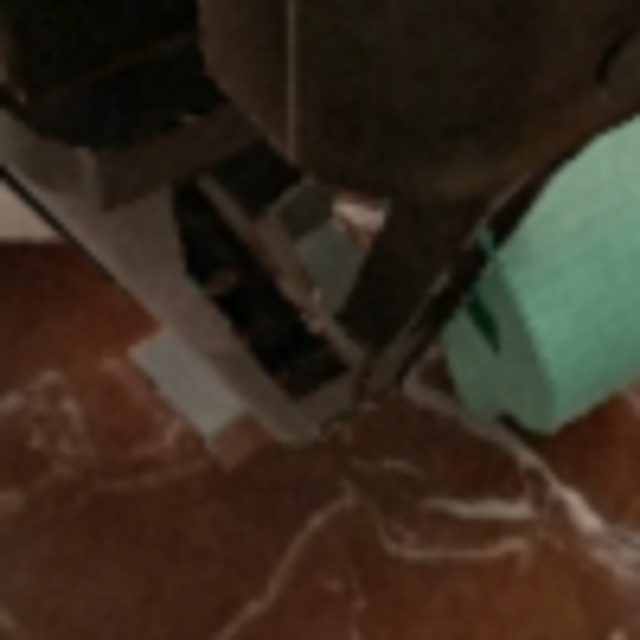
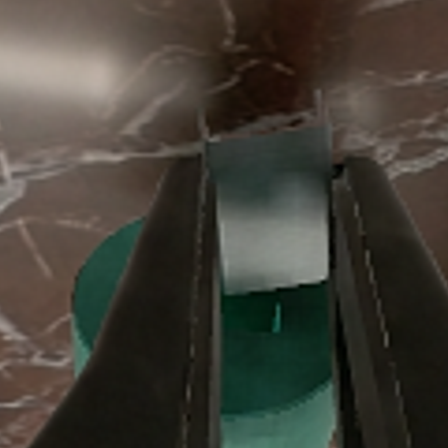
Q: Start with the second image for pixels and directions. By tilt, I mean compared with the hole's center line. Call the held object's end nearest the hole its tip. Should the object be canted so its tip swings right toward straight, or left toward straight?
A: Left
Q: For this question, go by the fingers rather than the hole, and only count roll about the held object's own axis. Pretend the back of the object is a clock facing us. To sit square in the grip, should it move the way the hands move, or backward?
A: It should move the way the hands move, 8°.
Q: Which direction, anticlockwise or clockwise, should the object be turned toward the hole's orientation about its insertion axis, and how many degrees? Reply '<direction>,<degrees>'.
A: clockwise,13
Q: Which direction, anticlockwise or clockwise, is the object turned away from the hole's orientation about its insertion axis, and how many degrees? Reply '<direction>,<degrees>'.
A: anticlockwise,13
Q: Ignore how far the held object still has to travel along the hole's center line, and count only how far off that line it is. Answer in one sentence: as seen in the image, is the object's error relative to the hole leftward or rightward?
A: Its error is rightward.
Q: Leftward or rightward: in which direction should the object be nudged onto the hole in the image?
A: Leftward
